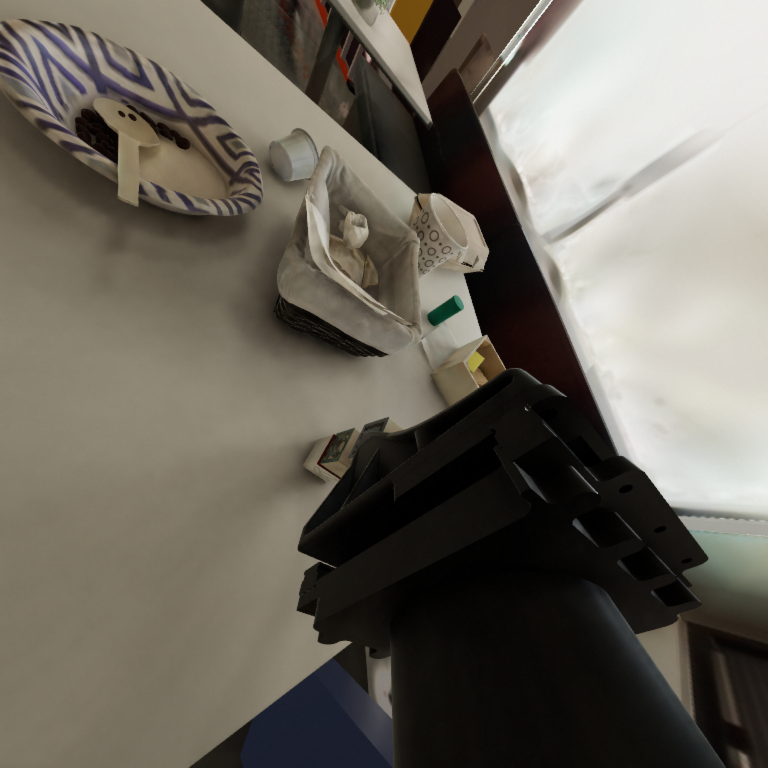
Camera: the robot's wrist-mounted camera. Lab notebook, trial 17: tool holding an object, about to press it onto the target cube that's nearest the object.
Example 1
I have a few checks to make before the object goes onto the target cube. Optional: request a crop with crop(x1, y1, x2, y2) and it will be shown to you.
crop(290, 420, 390, 520)
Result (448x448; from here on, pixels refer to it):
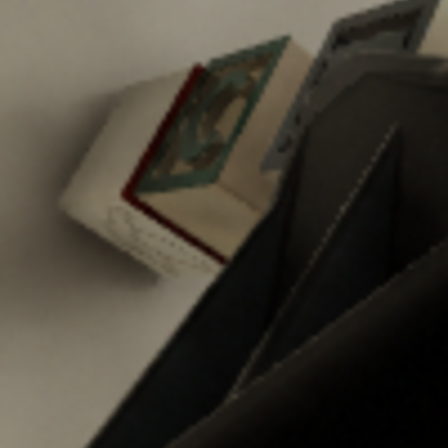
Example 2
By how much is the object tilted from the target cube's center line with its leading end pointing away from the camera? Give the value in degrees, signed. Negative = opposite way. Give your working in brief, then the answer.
Leading end at [364, 142]
10 mm back along its center line: [399, 135]
If it were straight, that would be at [400, 136]
The difference has a component of 1.2 px toward the camera
At about 4.8 px/mm, that's 1.2 / 4.8 = 0.2 mm
Its rear end leans asin(0.2 / 10) = 1° that way, so its leading end points away from the camera
Answer: +1
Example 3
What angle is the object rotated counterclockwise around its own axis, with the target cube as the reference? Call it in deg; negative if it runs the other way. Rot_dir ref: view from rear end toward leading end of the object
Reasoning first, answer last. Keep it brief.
Across its leading end, its midline runs from [327, 224] to [396, 69]
Matched to the target cube, that would run from [328, 224] to [396, 69]
So it's rolled about 1° clockwise
Answer: -1
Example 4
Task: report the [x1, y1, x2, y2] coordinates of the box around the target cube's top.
[211, 32, 409, 277]
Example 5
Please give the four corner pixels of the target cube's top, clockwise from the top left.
[291, 32], [409, 125], [346, 277], [211, 183]
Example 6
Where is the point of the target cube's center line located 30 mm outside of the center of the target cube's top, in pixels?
[427, 134]
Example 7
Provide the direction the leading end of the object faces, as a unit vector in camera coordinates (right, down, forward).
[-0.61, 0.33, 0.72]
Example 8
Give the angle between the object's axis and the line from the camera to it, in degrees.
35 degrees
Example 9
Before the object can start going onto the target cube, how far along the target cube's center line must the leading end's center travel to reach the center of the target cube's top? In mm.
10.4 mm
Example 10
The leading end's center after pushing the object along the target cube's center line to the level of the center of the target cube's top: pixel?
[329, 148]
